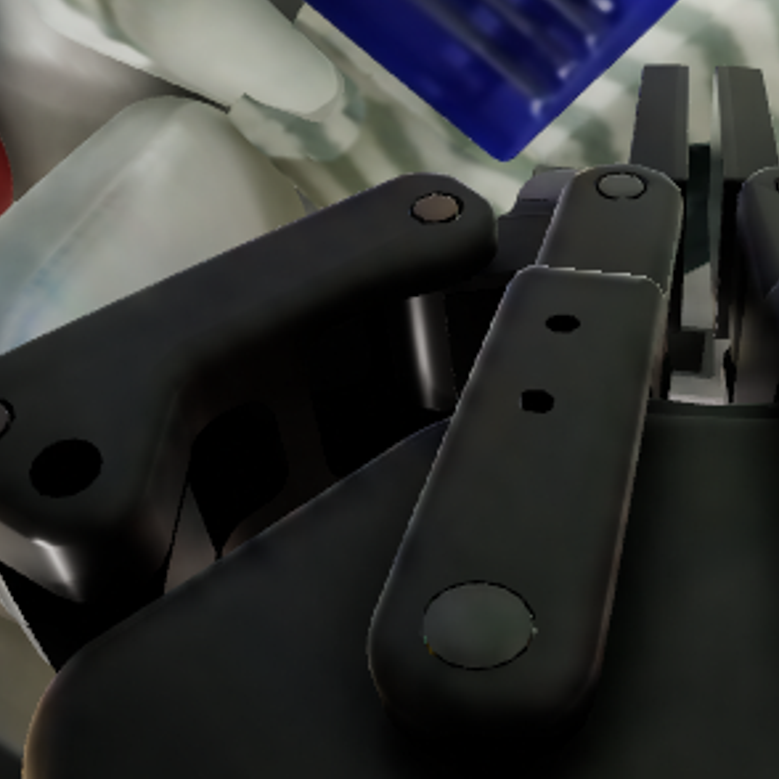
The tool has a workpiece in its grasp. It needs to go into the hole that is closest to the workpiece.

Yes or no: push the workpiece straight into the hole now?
No. Roll the workpiece 26° clockwise, as seen from its back end. Then push it straight in.
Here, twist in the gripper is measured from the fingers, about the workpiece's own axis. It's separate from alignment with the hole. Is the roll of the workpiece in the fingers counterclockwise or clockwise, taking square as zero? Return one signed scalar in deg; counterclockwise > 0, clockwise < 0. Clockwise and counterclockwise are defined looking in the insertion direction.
24
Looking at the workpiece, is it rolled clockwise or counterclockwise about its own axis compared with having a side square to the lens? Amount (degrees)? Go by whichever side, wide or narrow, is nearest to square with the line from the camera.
Counterclockwise, 27°
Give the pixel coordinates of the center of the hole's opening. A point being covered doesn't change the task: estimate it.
[670, 349]
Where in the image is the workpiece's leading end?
[683, 264]
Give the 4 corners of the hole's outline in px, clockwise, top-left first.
[637, 325], [707, 332], [706, 373], [632, 366]
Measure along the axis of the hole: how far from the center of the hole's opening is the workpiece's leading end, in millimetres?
19 mm
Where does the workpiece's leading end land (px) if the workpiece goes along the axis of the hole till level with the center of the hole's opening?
[672, 349]
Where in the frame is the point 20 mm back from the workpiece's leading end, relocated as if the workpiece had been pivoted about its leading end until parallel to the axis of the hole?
[695, 158]
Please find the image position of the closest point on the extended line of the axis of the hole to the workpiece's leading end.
[681, 263]
